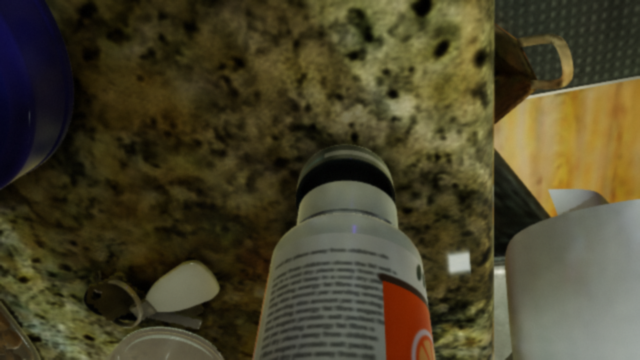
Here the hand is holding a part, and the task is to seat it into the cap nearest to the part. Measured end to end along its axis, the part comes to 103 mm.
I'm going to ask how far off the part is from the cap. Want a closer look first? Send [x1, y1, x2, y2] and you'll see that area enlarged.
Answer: [170, 30, 500, 360]
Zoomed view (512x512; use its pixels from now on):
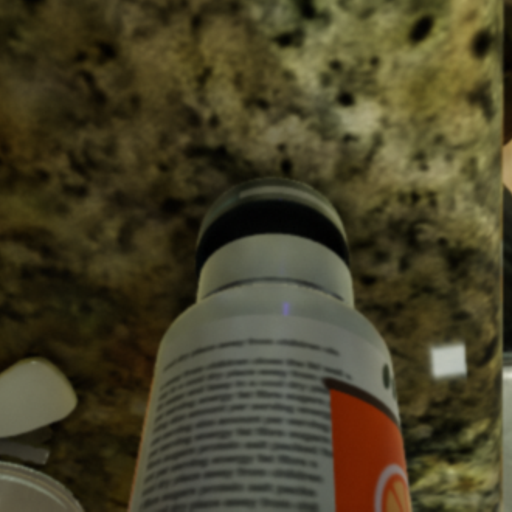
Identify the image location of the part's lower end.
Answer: (275, 286)
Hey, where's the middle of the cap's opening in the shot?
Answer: (271, 269)
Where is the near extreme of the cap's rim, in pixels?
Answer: (269, 203)
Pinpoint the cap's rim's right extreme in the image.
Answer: (345, 267)
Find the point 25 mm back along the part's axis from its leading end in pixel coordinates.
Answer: (272, 376)
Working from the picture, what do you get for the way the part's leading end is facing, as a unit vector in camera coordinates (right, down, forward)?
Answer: [0.07, -0.71, 0.70]
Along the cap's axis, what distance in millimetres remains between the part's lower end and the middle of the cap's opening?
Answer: 8 mm
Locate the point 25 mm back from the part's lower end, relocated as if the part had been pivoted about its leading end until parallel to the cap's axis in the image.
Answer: (277, 355)
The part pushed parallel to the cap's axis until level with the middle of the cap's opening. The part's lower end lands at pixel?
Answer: (274, 268)
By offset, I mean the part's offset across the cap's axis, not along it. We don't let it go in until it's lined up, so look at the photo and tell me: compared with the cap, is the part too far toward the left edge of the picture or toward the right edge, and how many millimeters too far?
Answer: Toward the right edge, 1 mm
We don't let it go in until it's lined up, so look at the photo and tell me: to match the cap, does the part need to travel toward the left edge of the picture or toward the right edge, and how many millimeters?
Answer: Toward the left edge, 1 mm
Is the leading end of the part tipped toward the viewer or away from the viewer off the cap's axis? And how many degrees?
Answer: 16 degrees toward
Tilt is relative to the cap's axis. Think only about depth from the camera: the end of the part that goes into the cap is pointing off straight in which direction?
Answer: Toward the camera
